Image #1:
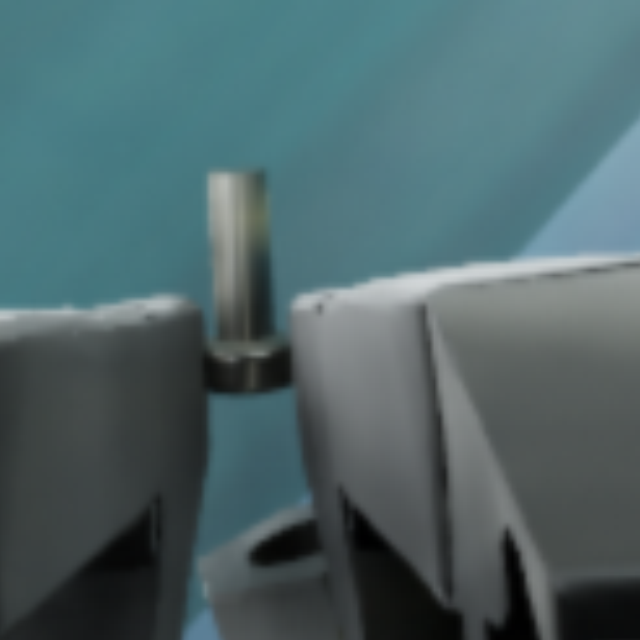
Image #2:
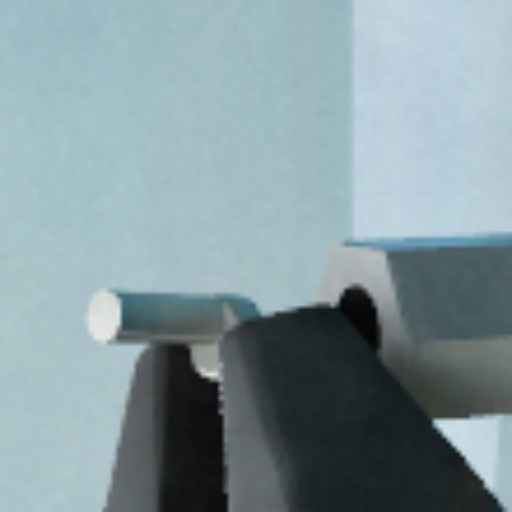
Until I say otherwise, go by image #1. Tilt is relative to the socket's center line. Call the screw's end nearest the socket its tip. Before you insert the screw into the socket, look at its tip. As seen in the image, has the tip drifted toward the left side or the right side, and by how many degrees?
The left side, 14 degrees
